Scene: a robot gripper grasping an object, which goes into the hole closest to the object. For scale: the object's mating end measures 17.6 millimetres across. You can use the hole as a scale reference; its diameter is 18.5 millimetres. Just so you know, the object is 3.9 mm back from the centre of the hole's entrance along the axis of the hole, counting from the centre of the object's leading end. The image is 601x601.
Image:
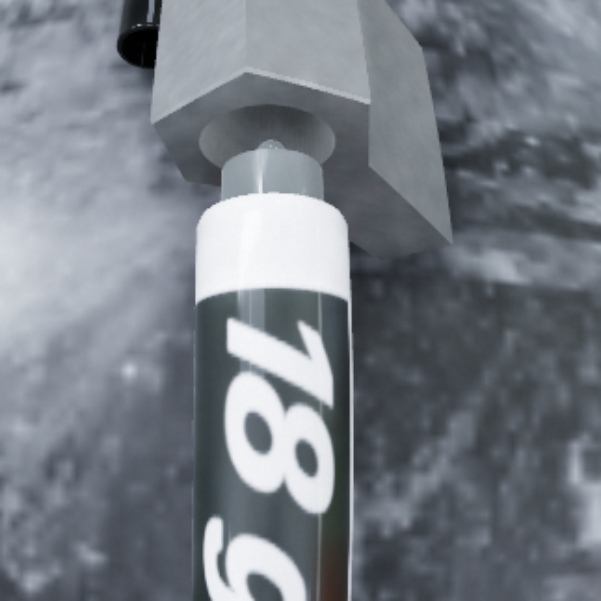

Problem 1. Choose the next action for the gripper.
Swing the object's back end 2.9° nearer to the camera, pivoting on its leading end. Shift the object 6.4 mm further from the camera. Then guide it straight in.
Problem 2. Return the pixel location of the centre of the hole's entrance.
(267, 144)
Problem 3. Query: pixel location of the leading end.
(271, 142)
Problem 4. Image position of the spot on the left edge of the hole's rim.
(199, 146)
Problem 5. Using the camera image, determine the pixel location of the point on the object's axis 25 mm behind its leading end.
(273, 336)
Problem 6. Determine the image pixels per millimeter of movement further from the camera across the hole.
3.9
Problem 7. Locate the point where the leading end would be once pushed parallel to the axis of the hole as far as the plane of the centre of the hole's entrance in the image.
(270, 117)
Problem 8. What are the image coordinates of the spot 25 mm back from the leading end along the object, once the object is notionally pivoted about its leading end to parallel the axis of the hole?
(273, 334)
